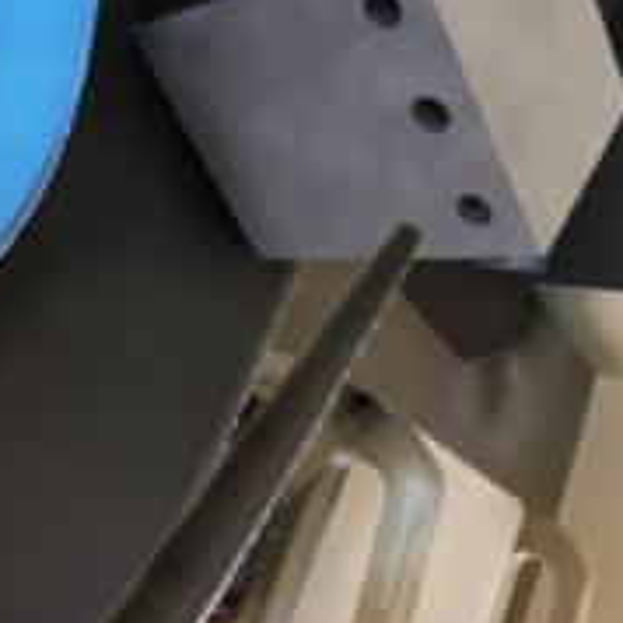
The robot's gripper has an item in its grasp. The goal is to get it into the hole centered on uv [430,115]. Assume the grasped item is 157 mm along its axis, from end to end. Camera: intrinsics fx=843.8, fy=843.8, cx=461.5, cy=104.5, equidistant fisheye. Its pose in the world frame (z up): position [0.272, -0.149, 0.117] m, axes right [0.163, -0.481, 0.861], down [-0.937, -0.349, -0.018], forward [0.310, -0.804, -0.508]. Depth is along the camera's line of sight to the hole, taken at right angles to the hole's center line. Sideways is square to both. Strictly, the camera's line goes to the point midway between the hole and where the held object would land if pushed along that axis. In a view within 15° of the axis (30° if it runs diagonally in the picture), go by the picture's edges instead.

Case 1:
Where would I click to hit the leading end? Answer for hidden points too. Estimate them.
(410, 230)
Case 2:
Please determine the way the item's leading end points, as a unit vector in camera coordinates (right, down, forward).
[0.35, -0.51, 0.79]
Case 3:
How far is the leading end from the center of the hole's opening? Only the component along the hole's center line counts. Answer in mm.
20 mm
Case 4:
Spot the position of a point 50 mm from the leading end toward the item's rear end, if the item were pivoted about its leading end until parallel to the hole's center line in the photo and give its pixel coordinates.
(140, 576)
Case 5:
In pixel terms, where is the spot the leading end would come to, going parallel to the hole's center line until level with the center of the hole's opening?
(481, 136)
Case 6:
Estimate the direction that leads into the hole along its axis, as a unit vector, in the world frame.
[0.78, -0.63, 0.00]
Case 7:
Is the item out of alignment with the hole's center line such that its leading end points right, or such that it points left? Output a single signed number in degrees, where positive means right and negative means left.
-3
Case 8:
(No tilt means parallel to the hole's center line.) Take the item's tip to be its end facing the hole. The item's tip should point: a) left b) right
b
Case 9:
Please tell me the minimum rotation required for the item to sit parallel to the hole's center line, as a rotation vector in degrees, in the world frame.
[-3, -4, 0]
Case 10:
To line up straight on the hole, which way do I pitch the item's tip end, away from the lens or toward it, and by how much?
Toward the lens, 4°
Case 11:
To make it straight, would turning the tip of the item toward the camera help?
Yes
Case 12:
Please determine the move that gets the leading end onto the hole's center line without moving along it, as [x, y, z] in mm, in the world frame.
[2.2, 2.8, -7.0]
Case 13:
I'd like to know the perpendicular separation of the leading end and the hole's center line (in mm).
8 mm
